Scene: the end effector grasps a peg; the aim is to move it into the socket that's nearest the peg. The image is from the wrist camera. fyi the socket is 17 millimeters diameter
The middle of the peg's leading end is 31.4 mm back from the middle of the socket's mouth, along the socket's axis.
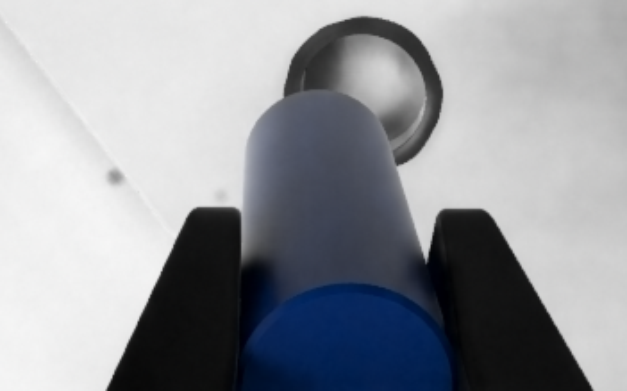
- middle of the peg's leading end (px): (317, 158)
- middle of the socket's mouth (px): (362, 96)
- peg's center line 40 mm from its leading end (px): (339, 330)
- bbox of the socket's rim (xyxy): [299, 35, 425, 158]
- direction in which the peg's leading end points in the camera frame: [-0.05, -0.18, 0.98]
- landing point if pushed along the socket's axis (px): (336, 100)
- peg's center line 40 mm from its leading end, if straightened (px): (276, 286)
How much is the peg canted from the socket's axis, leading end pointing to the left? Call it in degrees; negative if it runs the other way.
+7
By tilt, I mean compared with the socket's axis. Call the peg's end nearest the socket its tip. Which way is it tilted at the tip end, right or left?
left
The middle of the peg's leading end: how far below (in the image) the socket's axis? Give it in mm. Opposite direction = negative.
+0.5
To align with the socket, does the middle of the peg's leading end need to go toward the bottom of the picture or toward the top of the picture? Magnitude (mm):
up, 0.5 mm
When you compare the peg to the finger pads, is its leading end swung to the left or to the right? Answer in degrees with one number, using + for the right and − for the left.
0
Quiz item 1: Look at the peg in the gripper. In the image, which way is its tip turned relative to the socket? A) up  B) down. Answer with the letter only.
A
